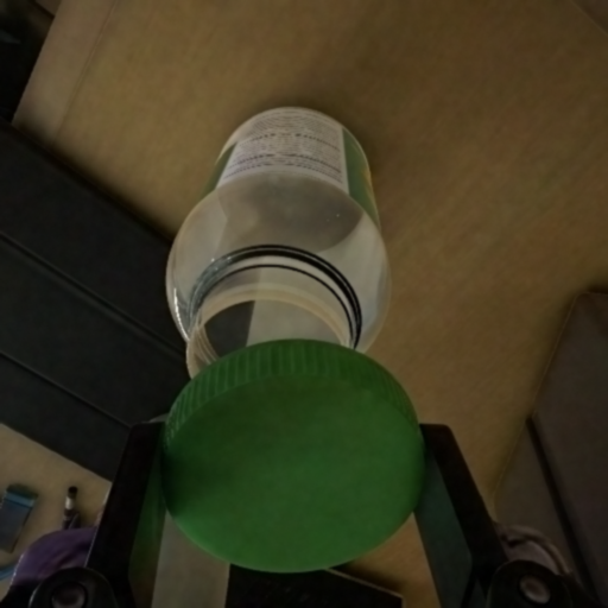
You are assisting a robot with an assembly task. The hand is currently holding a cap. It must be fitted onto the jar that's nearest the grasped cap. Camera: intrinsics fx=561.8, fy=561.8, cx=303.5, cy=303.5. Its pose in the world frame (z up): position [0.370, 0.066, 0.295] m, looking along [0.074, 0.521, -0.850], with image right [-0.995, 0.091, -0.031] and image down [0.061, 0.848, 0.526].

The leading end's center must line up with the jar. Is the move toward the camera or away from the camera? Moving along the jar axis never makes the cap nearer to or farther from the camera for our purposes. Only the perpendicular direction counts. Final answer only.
Away
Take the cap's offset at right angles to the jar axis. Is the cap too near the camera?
Yes
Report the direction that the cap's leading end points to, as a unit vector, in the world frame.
[0.10, 0.07, -0.99]
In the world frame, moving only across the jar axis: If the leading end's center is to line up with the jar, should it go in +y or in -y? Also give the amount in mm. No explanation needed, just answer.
+y, 1.8 mm
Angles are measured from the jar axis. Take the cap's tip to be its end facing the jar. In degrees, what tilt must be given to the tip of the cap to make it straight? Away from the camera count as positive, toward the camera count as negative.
-5°
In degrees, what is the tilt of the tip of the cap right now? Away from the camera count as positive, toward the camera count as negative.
+5°
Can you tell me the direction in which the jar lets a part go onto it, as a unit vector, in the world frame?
[0.00, 0.00, -1.00]
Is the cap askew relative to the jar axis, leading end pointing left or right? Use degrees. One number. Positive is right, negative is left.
-5
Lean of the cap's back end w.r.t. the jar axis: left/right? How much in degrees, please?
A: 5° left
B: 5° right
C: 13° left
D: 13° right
B
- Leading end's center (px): (292, 447)
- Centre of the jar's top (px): (268, 366)
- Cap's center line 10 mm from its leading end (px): (294, 478)
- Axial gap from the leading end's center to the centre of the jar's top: 33.9 mm
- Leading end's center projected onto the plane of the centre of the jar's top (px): (298, 359)
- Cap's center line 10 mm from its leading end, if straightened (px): (290, 481)
